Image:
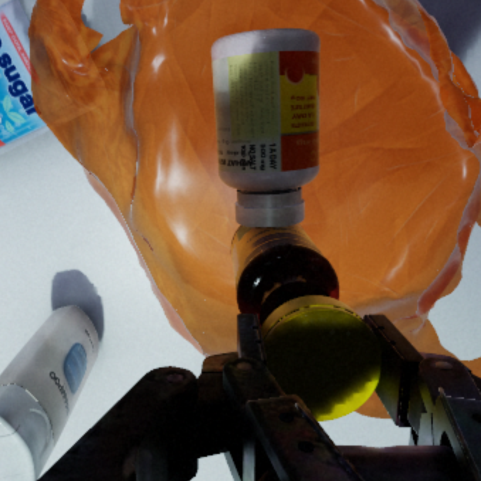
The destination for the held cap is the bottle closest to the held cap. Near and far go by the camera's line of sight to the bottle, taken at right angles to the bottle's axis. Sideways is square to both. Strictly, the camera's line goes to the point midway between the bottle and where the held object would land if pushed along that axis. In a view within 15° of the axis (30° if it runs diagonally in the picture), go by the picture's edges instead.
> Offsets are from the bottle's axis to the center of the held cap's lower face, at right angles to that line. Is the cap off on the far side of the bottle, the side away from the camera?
No
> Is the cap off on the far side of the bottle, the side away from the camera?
No
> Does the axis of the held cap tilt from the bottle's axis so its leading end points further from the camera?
yes
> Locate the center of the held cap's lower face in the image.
[312, 348]
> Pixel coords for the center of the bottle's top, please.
[297, 316]
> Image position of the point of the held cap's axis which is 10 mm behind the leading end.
[318, 362]
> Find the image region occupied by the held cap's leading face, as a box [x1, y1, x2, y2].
[255, 295, 368, 399]
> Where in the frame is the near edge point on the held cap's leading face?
[291, 299]
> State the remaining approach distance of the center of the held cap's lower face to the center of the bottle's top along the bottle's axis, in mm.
36.0 mm
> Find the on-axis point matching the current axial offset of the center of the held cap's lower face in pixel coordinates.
[314, 360]
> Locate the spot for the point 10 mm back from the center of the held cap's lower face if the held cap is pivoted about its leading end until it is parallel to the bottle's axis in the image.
[318, 363]
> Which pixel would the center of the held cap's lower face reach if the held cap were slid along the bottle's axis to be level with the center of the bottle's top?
[294, 306]
